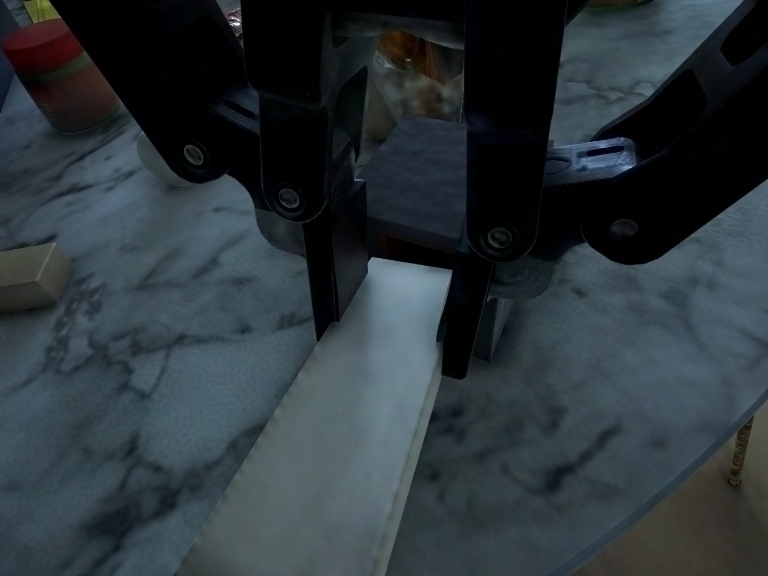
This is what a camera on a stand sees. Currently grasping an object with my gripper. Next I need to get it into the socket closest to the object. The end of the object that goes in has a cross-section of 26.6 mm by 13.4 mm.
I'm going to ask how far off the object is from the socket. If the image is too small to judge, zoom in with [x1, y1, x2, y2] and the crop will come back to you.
[110, 146, 540, 576]
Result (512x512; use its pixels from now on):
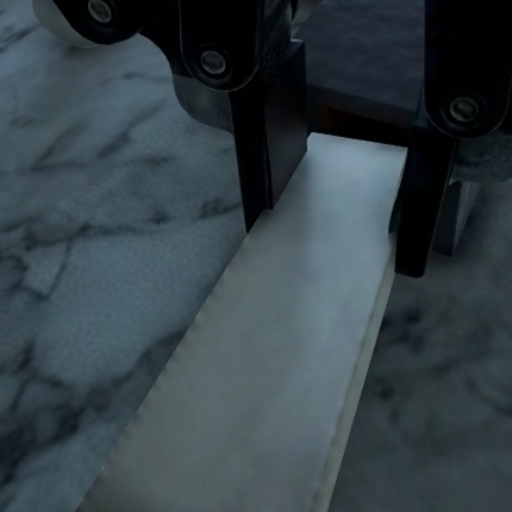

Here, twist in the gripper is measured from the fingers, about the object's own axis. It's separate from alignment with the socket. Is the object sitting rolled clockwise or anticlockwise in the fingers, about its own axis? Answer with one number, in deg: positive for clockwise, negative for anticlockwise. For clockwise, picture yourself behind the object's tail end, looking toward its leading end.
-3

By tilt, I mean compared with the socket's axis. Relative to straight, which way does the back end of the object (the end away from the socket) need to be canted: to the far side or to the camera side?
Far side

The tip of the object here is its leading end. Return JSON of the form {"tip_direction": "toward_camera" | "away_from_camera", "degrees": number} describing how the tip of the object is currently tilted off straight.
{"tip_direction": "away_from_camera", "degrees": 19}

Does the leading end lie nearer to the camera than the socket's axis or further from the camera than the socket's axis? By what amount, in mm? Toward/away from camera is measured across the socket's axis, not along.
Nearer, 2 mm

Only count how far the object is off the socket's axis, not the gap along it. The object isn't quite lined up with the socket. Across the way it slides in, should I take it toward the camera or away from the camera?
away

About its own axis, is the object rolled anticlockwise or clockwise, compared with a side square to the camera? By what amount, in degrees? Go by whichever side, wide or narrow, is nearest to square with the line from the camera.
Anticlockwise, 17 deg

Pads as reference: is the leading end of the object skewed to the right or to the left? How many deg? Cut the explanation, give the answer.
0 deg

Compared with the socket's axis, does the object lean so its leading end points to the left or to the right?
Left

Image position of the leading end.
[364, 163]

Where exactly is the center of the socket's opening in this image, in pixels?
[379, 140]

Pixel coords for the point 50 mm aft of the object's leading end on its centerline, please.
[295, 321]

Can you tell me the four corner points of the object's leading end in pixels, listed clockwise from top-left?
[311, 130], [423, 148], [418, 195], [311, 176]

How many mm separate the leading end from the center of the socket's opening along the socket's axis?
10 mm

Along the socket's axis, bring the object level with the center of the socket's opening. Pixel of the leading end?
[380, 135]
